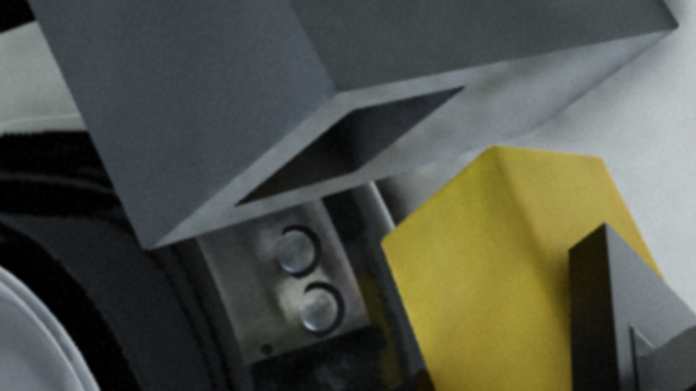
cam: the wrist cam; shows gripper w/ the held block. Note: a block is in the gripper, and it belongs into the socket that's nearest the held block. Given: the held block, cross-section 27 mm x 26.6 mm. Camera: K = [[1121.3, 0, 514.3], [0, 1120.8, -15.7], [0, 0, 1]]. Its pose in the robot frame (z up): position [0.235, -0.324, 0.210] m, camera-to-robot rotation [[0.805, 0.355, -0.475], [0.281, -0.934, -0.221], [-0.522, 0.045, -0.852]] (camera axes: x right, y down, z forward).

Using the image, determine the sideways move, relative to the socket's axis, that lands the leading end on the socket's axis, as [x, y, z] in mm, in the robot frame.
[-2.9, -4.2, 17.4]
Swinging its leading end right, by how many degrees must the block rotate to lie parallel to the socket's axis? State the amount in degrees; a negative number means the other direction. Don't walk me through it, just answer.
-6
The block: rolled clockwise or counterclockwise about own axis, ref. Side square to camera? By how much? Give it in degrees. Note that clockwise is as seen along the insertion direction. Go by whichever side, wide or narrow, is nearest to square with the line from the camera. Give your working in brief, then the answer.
Across its leading end, its midline runs from (438, 240) to (550, 147)
Square to the camera, that would run from (413, 231) to (570, 159)
So it's rolled about 36° counterclockwise
Answer: Counterclockwise, 36°
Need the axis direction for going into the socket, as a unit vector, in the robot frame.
[-0.82, 0.57, 0.00]
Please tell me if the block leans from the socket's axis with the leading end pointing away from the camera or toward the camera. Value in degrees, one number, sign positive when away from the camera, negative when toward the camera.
+15
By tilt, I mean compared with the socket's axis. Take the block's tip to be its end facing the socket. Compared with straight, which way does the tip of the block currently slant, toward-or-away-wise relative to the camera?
Away from the camera
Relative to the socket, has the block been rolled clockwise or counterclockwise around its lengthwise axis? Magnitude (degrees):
0°
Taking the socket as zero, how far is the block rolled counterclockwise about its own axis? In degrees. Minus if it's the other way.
0
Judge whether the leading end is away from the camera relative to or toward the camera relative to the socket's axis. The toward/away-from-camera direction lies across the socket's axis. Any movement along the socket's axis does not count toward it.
Away
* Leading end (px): (492, 195)
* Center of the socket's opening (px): (353, 144)
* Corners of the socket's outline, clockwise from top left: (230, 208), (351, 110), (468, 85), (355, 172)
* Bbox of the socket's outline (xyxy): [230, 85, 468, 208]
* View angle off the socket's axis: 78°
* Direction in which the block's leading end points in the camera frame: [-0.39, -0.76, 0.52]
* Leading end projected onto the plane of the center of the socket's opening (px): (444, 110)
